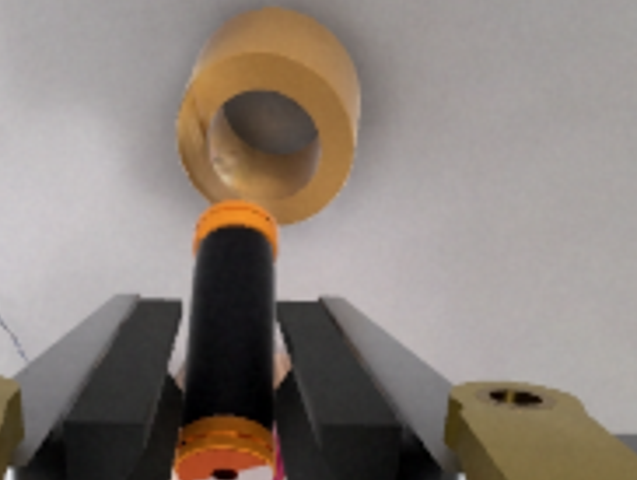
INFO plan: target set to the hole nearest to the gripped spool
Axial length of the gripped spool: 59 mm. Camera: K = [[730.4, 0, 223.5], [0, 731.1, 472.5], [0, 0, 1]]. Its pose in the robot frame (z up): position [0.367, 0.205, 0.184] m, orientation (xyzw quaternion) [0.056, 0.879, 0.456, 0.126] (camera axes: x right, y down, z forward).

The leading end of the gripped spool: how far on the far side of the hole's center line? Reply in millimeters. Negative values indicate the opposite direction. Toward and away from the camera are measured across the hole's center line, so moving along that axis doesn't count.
-2.7

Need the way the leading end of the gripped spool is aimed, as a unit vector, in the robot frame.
[0.11, -0.11, -0.99]

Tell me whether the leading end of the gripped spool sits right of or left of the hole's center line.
left

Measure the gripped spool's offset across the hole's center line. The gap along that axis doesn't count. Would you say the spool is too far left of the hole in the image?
Yes

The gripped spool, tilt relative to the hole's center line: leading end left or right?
left

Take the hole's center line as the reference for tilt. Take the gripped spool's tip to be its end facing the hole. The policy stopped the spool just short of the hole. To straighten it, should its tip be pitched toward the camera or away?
Its tip should be pitched away from the camera.

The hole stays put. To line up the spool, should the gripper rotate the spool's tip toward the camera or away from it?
Rotate the tip 3° away from the camera.
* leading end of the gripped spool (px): (236, 232)
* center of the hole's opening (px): (264, 148)
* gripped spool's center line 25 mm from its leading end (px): (232, 324)
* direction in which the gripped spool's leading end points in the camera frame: [0.04, -0.87, 0.49]
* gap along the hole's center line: 36.1 mm
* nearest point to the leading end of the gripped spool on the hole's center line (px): (240, 244)
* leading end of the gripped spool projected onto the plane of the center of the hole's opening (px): (260, 136)
